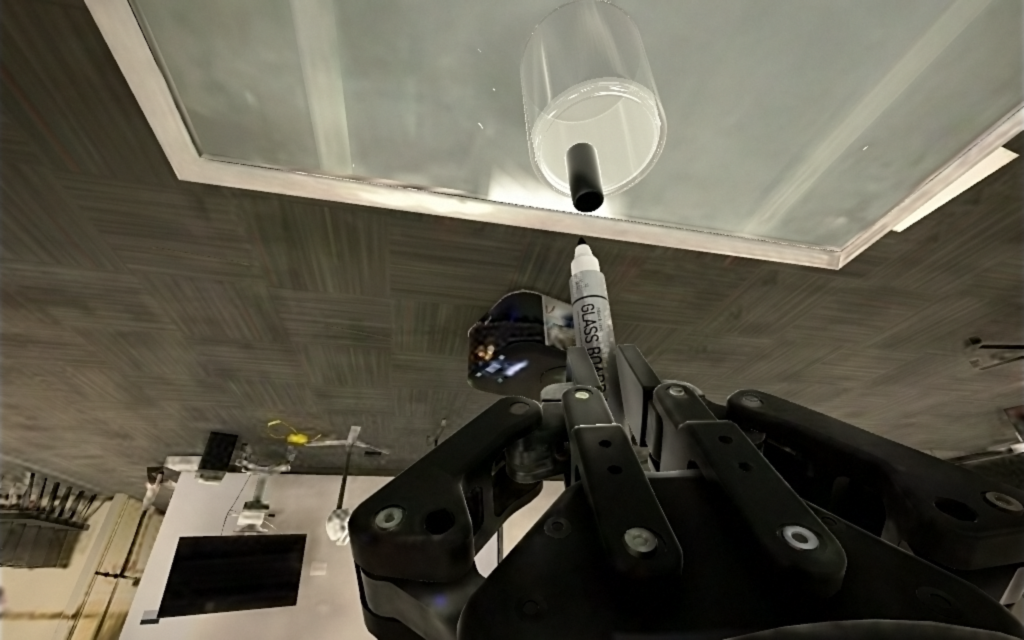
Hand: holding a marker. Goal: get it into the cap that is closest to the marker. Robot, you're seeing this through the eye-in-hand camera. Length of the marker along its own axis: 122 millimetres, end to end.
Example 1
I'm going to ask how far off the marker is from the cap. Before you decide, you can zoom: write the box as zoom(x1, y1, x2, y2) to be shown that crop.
zoom(480, 150, 640, 310)
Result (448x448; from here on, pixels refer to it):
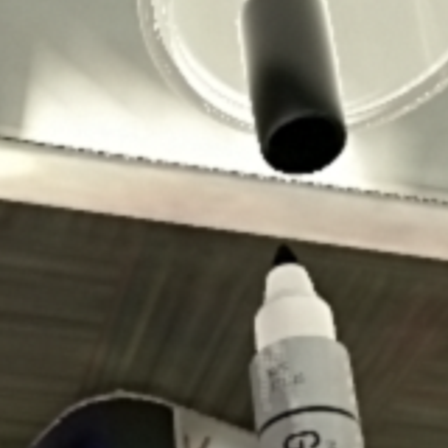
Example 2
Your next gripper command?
Swing the marker's rear end 3° to the near side, pivoting on its leading end. Move the marker 6.3 mm right and 7.0 mm to the far side. Then slide it straight in.
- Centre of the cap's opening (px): [303, 144]
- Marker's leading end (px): [282, 246]
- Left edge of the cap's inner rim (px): [267, 152]
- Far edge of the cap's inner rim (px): [307, 171]
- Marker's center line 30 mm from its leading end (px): [303, 394]
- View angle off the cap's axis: 43°
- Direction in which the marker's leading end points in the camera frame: [-0.03, -0.87, 0.49]
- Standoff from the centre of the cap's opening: 30.1 mm
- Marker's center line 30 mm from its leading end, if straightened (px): [304, 389]
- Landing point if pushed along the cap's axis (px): [264, 123]
